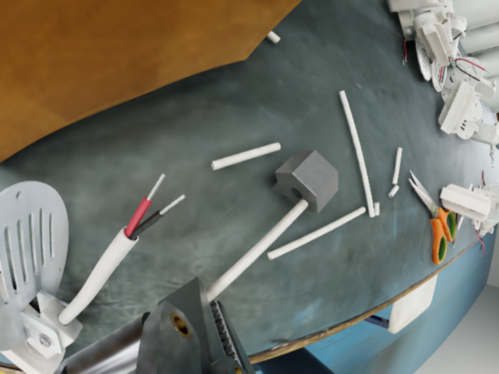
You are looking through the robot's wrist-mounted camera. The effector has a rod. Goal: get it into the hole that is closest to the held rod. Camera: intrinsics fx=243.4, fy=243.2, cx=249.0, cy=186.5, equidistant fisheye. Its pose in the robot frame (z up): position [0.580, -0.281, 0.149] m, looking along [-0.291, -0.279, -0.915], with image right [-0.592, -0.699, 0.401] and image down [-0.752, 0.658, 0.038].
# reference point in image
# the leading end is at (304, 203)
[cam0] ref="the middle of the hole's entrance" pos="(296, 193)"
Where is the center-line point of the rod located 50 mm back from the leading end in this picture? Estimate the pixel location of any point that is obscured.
(242, 264)
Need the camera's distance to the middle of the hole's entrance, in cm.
14.1 cm
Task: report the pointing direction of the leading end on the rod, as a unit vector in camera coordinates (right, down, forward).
[0.69, -0.56, 0.46]
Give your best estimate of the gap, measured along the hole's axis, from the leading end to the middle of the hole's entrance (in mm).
1.4 mm
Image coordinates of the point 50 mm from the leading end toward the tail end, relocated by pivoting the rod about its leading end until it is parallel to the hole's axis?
(242, 267)
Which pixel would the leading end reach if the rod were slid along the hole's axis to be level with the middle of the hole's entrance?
(305, 201)
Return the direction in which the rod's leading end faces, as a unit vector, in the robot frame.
[-0.12, -0.98, -0.16]
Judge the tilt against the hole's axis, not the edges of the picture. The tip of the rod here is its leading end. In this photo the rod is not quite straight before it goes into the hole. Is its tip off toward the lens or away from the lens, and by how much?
Away from the lens, 11°
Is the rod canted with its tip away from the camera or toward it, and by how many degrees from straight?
Tip away from the camera, 11°
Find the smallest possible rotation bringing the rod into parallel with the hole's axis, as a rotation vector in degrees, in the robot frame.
[-9, 0, 7]
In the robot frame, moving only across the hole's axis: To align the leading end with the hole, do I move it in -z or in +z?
-z
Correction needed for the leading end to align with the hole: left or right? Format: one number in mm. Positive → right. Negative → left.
-7.2
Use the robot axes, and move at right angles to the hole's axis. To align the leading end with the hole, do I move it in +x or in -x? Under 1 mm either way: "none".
+x
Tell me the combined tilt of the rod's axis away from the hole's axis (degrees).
12°
